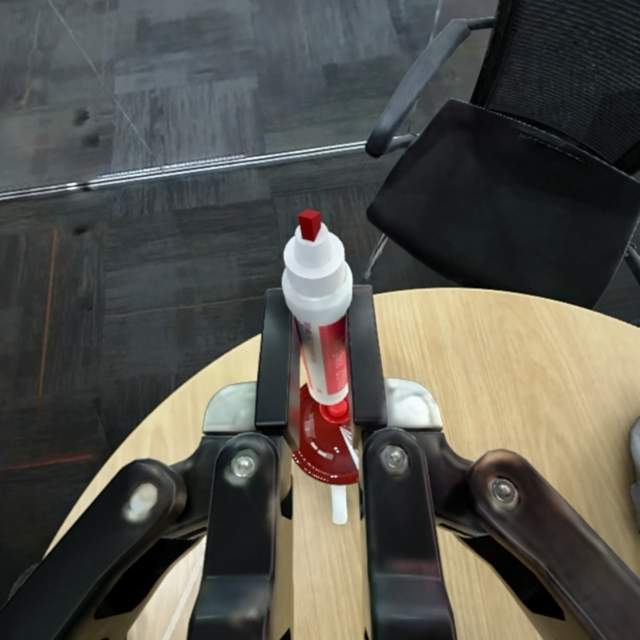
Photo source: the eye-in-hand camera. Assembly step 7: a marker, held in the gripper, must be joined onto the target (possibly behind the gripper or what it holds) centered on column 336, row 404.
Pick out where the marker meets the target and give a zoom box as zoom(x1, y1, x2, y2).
zoom(280, 330, 380, 430)
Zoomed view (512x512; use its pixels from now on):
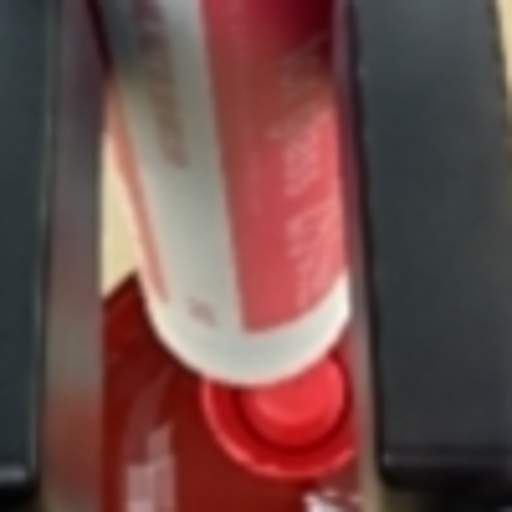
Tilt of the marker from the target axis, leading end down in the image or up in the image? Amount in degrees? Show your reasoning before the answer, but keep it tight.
Leading end at (250, 285)
50 mm back along its center line: (225, 69)
If it were straight, that would be at (230, 179)
The difference has a component of 111.3 px up in the image
At about 15.21 px/mm, that's 111.3 / 15.21 = 7.3 mm
Its rear end leans asin(7.3 / 50) = 8° that way, so its leading end points down in the image
Answer: down, 8°
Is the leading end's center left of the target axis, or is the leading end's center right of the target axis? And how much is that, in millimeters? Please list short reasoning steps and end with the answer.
Leading end at (250, 285), target at (291, 380)
Gap along the axis ≈ 27.3 mm
Pushed straight on, it lands at (256, 320)
Its miss has a component of 34.0 px left
Scale that way ≈ 9.75 px/mm
Offset = 34.0 / 9.75 = 3.5 mm
Answer: left, 3.5 mm
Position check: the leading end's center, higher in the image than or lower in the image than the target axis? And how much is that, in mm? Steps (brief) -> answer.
Leading end at (250, 285), target at (291, 380)
Gap along the axis ≈ 27.3 mm
Pushed straight on, it lands at (256, 320)
Its miss has a component of 59.8 px up in the image
Scale that way ≈ 9.92 px/mm
Offset = 59.8 / 9.92 = 6.0 mm
Answer: higher, 6.0 mm
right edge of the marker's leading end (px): (351, 284)
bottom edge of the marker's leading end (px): (250, 386)
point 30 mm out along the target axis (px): (290, 350)
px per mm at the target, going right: 9.8
